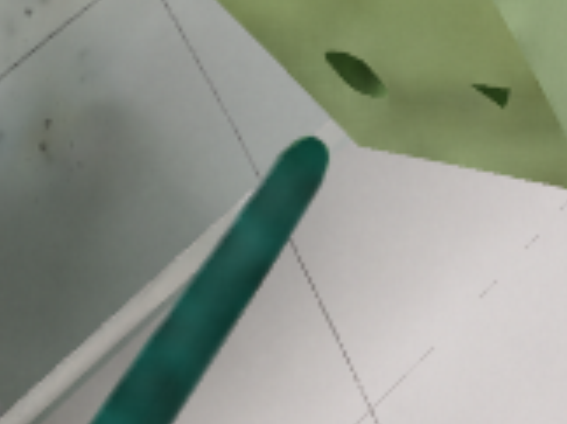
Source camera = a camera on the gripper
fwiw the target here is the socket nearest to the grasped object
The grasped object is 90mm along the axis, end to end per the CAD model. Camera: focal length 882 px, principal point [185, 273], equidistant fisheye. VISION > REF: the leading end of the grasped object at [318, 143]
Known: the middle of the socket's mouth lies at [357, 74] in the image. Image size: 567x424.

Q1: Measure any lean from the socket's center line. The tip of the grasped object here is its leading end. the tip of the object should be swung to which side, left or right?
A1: left
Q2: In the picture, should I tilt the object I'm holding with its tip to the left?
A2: Yes
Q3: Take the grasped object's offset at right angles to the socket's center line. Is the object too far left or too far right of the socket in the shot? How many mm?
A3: Left, 0.6 mm
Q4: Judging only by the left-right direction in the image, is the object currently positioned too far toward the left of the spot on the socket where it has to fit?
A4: Yes
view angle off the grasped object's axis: 72.9°
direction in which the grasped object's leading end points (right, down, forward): [0.55, -0.83, 0.09]
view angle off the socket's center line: 67.2°
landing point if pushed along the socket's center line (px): [348, 78]
